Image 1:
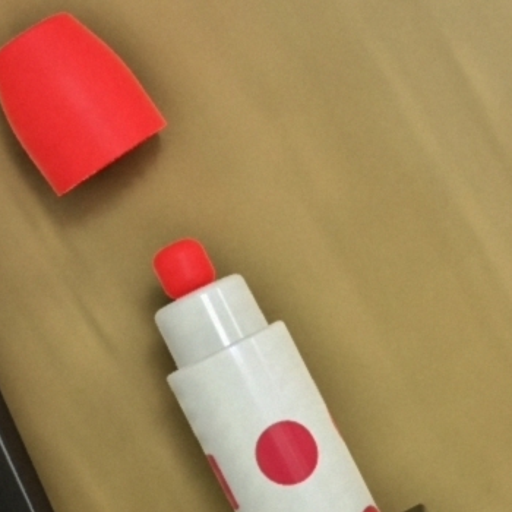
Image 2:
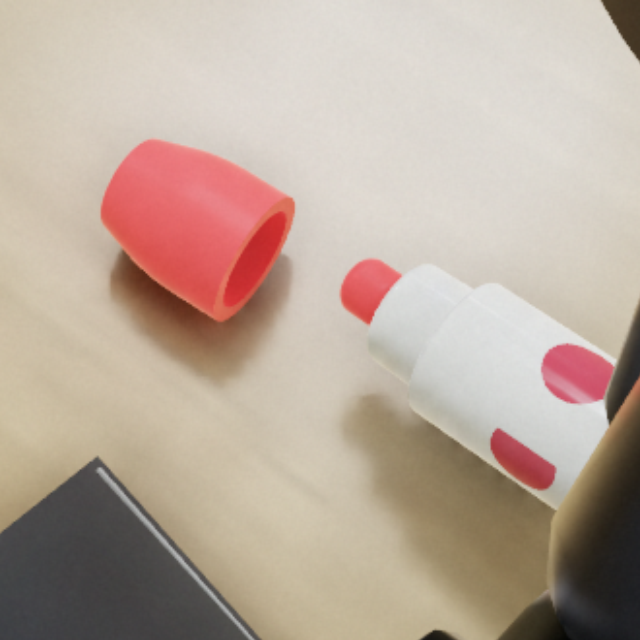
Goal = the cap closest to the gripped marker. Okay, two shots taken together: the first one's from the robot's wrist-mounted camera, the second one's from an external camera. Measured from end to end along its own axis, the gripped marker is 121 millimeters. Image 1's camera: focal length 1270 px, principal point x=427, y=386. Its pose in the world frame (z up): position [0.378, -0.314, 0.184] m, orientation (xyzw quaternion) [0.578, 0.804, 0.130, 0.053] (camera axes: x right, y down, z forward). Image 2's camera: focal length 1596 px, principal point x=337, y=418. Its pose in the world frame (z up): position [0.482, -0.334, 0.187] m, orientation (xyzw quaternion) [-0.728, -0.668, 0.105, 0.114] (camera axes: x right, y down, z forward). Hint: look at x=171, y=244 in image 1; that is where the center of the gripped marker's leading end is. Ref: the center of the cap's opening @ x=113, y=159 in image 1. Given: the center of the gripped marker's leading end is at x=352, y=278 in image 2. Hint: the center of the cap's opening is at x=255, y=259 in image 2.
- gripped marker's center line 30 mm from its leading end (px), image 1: x=276, y=449
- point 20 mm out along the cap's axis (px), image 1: x=200, y=282
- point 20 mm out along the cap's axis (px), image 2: x=393, y=345
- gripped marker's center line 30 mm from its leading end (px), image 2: x=563, y=419
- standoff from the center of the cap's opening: 13.0 mm
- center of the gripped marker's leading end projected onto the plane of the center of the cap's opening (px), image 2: x=259, y=220
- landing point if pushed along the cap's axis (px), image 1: x=111, y=160

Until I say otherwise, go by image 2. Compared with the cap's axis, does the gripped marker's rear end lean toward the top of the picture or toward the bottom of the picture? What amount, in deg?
down, 2°

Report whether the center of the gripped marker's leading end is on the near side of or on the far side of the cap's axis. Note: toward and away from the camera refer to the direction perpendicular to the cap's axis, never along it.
near side

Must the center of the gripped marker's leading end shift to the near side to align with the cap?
no

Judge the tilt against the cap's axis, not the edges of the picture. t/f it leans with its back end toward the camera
true

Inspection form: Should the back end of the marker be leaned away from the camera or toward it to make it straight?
The back end should be leaned 12° away from the camera.

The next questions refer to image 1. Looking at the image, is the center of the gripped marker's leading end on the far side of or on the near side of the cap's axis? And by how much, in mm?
near side, 8.5 mm

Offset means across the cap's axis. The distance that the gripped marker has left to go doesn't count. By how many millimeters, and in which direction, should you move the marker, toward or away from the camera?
8.5 mm away from the camera
